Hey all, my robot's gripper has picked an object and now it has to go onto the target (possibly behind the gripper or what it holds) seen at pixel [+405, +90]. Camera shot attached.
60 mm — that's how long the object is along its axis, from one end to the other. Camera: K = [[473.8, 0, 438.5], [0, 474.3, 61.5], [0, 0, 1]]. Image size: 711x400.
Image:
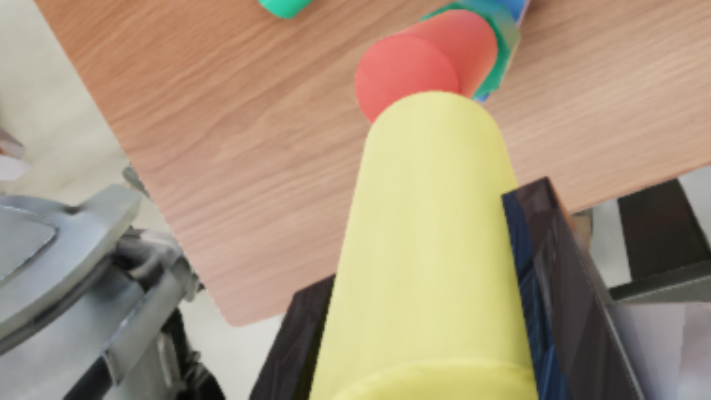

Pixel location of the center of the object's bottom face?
(434, 154)
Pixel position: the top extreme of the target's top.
(404, 34)
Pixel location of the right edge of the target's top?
(460, 95)
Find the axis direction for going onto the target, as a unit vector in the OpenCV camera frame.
[0.28, -0.21, 0.94]
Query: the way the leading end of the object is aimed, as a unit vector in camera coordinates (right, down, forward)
[-0.04, -0.33, 0.94]
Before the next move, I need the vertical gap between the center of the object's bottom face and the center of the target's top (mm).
22.0 mm
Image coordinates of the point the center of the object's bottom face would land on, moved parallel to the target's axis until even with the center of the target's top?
(459, 120)
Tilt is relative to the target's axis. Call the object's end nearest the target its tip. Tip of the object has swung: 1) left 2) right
1
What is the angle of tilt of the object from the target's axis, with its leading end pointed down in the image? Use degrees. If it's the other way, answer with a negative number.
-6.5
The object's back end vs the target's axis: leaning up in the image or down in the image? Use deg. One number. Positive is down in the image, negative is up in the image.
+6.5
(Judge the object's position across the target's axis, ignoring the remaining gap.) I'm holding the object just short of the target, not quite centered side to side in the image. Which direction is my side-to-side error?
Rightward.
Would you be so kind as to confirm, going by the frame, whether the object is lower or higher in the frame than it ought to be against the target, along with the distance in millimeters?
Lower, 6.9 mm
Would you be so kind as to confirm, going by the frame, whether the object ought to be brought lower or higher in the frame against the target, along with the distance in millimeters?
Higher, 6.9 mm
